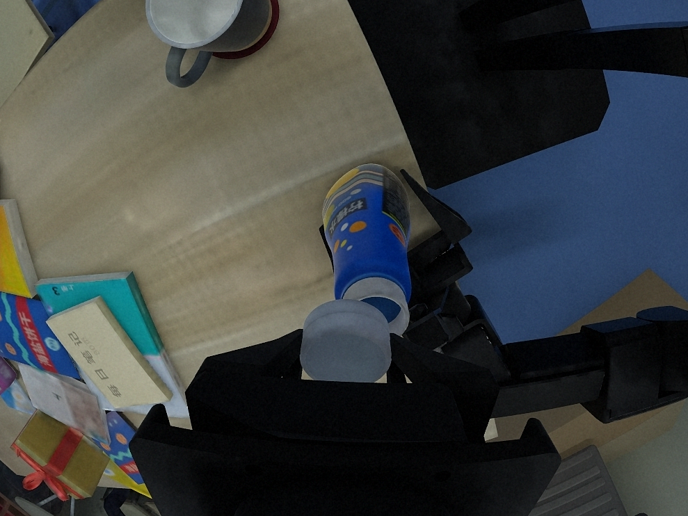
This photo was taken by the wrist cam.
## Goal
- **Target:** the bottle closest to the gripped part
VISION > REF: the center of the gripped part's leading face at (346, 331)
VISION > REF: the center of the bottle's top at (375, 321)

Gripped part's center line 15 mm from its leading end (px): (345, 354)
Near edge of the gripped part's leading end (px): (344, 298)
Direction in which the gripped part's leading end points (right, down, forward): [0.03, -0.51, 0.86]
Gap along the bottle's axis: 11.3 mm
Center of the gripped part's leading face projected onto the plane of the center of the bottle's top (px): (346, 317)

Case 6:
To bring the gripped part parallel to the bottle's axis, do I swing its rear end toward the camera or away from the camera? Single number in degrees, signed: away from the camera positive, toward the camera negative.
-5

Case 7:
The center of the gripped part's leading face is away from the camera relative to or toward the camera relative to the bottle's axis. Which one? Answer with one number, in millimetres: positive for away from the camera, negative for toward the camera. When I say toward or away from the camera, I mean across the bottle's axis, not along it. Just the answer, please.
-2.8

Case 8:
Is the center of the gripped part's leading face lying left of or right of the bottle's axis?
Left
